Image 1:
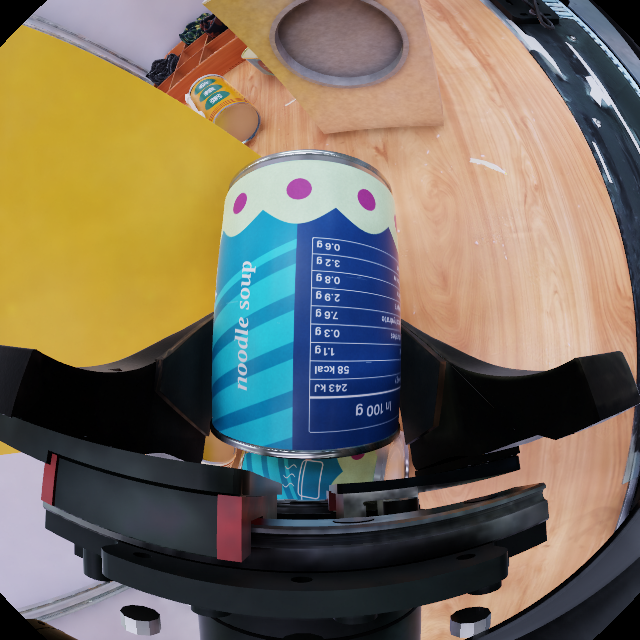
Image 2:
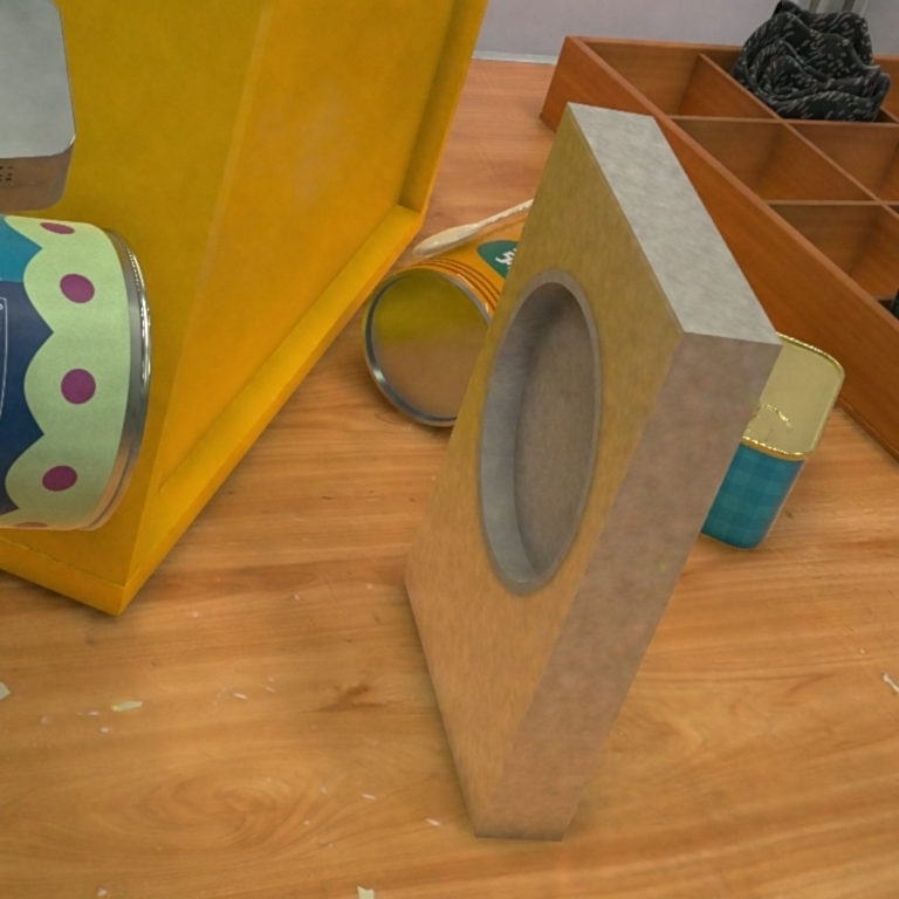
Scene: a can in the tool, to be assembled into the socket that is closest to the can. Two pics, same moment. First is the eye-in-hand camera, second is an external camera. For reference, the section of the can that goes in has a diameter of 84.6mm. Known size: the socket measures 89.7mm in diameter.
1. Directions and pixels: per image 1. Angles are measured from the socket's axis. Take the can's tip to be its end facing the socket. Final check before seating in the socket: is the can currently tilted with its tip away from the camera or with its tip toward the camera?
It is tilted with its tip 8° away from the camera.
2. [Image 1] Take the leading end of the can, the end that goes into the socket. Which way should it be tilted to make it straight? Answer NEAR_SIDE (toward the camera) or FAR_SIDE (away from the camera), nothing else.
NEAR_SIDE
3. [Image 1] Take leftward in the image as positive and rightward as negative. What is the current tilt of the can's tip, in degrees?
6°
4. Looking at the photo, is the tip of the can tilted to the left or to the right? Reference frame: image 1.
To the left.
